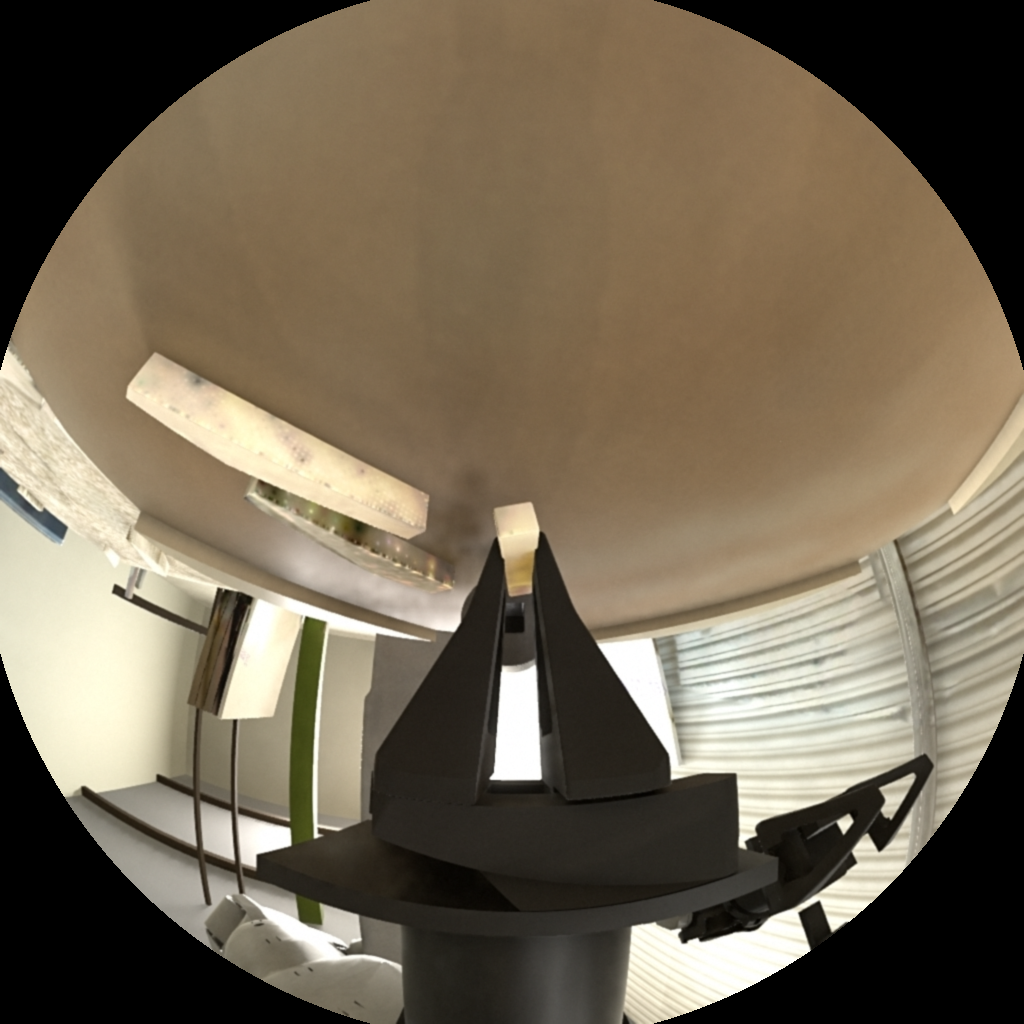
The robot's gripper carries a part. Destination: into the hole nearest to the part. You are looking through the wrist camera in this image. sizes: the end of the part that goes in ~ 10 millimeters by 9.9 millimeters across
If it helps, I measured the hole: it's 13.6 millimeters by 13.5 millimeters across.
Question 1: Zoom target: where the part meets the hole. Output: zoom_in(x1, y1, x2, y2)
zoom_in(460, 520, 590, 650)
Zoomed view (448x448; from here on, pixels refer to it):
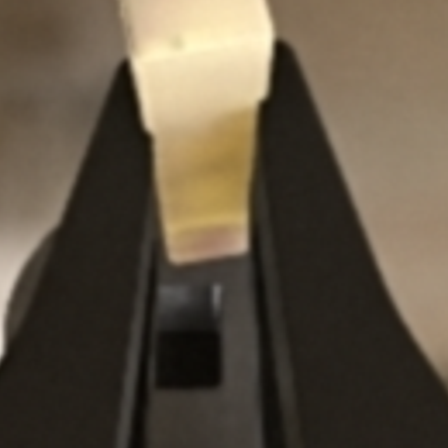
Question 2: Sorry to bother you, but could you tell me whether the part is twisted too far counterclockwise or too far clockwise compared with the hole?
Counterclockwise
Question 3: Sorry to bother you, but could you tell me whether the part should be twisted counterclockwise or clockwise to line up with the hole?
Clockwise
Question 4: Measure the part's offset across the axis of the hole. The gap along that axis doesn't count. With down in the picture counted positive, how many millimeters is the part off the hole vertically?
-8 mm
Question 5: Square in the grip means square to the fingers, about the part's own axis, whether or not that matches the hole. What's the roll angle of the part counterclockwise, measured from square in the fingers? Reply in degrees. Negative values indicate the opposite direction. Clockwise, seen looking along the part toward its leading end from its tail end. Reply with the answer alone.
12
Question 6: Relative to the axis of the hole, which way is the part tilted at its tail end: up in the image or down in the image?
up
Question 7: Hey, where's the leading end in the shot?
(203, 221)
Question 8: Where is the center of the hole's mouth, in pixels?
(168, 337)
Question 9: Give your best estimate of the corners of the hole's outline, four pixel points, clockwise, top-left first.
(115, 284), (223, 284), (223, 390), (112, 390)
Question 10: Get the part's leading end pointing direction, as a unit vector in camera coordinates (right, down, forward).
[0.03, 0.55, 0.84]
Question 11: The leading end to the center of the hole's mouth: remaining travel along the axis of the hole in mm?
Unclear from nearly end-on: probably 10 to 27 mm. A side view would help.
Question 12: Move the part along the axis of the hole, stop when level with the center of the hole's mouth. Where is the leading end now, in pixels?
(203, 275)
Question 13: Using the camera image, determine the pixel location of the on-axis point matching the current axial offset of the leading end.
(163, 292)
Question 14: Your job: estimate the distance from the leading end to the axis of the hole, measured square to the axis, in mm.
9 mm
